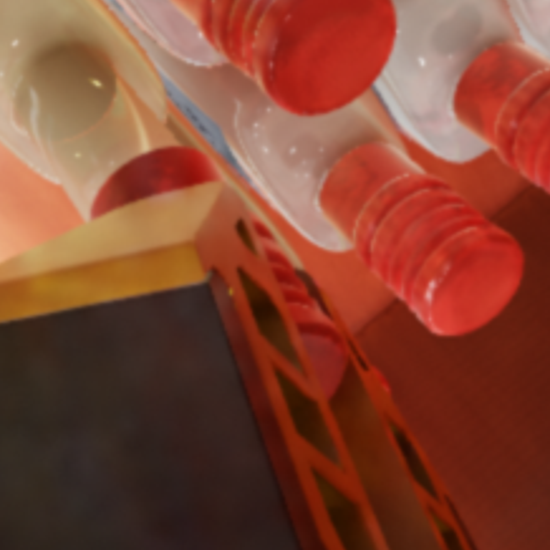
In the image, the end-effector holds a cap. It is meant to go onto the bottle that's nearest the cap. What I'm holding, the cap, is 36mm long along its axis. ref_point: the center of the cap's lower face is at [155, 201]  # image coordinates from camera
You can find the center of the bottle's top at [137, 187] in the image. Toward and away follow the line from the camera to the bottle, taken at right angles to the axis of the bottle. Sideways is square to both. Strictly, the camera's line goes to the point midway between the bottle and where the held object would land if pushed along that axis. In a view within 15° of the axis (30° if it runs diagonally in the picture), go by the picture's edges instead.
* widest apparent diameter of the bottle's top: 124 px
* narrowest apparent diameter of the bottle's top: 94 px

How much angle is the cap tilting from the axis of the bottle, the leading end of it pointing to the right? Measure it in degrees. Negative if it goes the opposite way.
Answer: 5

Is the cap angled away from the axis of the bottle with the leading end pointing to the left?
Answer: no

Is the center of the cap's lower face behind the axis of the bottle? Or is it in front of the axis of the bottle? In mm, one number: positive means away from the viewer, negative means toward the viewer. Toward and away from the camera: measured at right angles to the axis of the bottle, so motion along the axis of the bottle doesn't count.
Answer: 0.7
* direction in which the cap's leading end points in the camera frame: [-0.35, -0.56, 0.75]
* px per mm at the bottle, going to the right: 6.7
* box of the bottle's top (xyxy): [79, 133, 192, 239]

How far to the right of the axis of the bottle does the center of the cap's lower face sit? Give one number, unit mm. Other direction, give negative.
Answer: 0.9
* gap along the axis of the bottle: 4.0 mm
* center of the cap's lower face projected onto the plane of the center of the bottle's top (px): [144, 186]

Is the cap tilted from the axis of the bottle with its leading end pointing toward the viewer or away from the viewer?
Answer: toward
